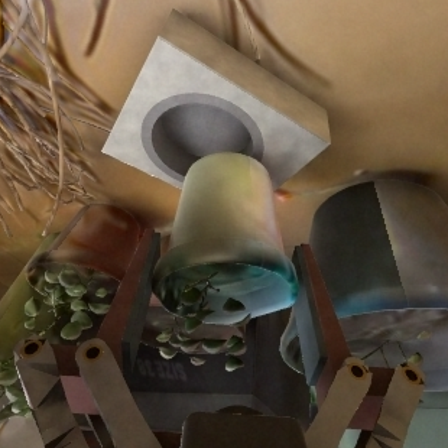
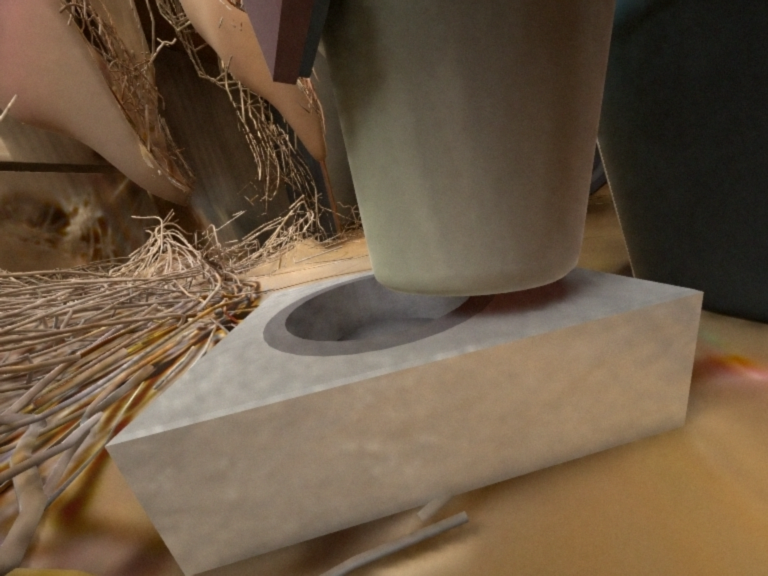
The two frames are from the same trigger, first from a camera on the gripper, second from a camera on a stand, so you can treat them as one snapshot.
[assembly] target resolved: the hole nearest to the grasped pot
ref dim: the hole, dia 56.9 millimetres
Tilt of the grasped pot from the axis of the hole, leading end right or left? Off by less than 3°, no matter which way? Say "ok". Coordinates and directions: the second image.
Left

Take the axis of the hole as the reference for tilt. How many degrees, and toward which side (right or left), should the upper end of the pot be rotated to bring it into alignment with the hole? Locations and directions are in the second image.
4° to the left

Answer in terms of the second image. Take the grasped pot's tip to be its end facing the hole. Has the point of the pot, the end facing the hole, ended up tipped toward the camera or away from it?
Toward the camera

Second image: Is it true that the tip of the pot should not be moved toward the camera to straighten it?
Yes

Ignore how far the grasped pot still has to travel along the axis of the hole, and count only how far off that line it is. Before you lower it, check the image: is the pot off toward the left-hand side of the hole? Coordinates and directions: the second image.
No

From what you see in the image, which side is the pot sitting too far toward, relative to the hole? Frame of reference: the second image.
The right

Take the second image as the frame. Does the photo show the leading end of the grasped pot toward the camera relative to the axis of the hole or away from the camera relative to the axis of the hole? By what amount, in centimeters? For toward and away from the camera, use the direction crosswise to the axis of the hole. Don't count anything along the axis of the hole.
Toward, 0.5 cm

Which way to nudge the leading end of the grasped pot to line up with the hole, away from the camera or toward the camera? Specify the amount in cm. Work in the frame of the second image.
Away, 0.5 cm
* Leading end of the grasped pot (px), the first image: [228, 180]
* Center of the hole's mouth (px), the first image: [202, 146]
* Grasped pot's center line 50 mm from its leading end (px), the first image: [225, 254]
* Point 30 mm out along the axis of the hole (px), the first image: [192, 186]
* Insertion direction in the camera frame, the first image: [0.09, -0.74, 0.67]
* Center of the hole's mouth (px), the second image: [378, 295]
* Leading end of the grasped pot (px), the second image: [464, 273]
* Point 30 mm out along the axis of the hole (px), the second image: [356, 196]
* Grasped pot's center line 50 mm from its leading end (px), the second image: [452, 64]
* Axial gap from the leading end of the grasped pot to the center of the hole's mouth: 0.4 cm
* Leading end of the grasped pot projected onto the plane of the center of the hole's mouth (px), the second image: [466, 286]
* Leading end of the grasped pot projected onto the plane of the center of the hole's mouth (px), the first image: [228, 175]

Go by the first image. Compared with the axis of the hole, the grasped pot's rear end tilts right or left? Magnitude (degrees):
Right, 5°
